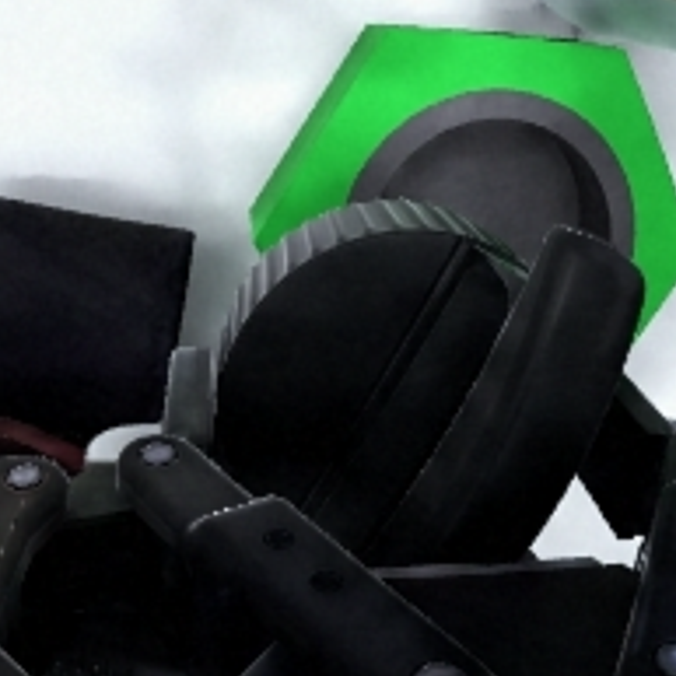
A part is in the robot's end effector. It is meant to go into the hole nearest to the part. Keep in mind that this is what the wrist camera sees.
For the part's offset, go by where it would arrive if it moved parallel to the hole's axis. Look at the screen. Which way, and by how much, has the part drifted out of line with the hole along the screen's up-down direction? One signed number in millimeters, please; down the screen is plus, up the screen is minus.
+8 mm
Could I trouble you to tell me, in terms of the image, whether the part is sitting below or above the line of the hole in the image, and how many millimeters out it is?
Below, 8 mm
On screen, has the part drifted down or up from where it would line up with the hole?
Down
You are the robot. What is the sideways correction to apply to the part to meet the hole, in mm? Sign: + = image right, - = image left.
+39 mm
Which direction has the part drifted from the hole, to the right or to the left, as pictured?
It has drifted to the left.
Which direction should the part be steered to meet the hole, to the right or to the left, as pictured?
It should be steered to the right.
